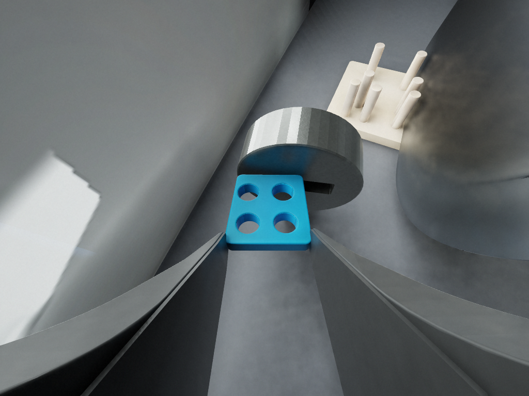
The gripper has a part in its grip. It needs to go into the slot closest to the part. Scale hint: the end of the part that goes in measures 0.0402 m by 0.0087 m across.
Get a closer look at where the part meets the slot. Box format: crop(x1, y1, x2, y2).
crop(120, 140, 350, 370)
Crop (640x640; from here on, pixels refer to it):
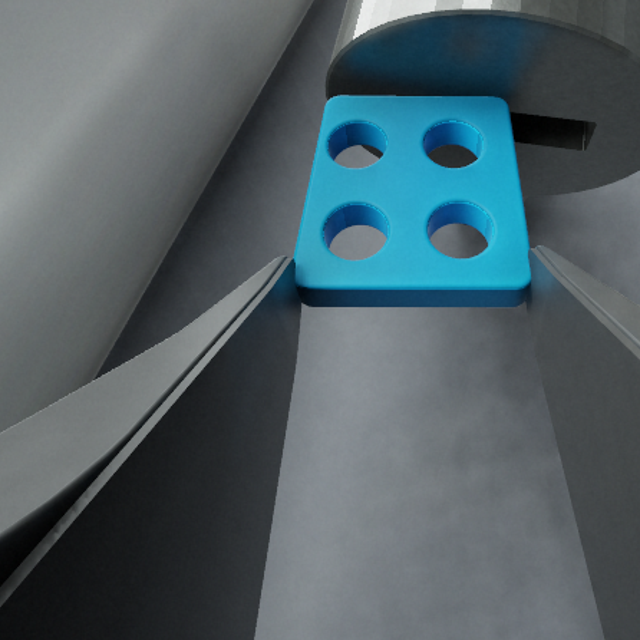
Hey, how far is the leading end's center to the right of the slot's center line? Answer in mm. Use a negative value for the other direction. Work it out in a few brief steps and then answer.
Leading end at [415, 106], slot at [491, 125]
Gap along the axis ≈ 2.9 mm
Pushed straight in, it lands at [417, 95]
Its miss has a component of 77.7 px left
Scale that way ≈ 4.46 px/mm
Offset = 77.7 / 4.46 = 17.4 mm
So: -17.4
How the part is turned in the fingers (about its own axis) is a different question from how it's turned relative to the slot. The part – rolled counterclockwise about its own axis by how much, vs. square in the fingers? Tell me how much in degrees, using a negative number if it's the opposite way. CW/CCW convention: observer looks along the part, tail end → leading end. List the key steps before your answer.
Across its leading end, its midline runs from [330, 107] to [500, 106]
Square in the fingers, that would run from [330, 107] to [500, 106]
So it's rolled about 0°
So: 0
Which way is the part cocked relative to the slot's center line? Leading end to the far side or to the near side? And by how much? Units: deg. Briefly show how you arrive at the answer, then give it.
If it were straight, the part would be seen about 59° from end-on
It's seen about 49° from end-on
Its tail end leans 59 - 49 = 10° to the near side, so its leading end points to the far side
So: far side, 10°
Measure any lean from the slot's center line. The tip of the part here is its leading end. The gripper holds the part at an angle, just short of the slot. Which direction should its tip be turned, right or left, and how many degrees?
Right, 9 degrees
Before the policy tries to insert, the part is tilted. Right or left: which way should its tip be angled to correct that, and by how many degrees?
Right, 9 degrees
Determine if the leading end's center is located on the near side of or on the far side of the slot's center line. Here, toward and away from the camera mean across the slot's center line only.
near side
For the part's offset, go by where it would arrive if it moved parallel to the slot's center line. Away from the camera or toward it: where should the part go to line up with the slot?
Away from it
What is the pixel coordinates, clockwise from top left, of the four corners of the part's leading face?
[328, 94], [502, 92], [498, 119], [332, 120]
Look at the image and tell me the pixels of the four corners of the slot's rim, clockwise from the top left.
[393, 97], [597, 122], [585, 151], [397, 127]
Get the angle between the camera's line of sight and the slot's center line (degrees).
60°
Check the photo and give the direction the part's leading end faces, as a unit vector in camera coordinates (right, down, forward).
[0.02, -0.81, 0.59]
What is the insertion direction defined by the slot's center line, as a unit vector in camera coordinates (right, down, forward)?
[0.18, -0.88, 0.43]
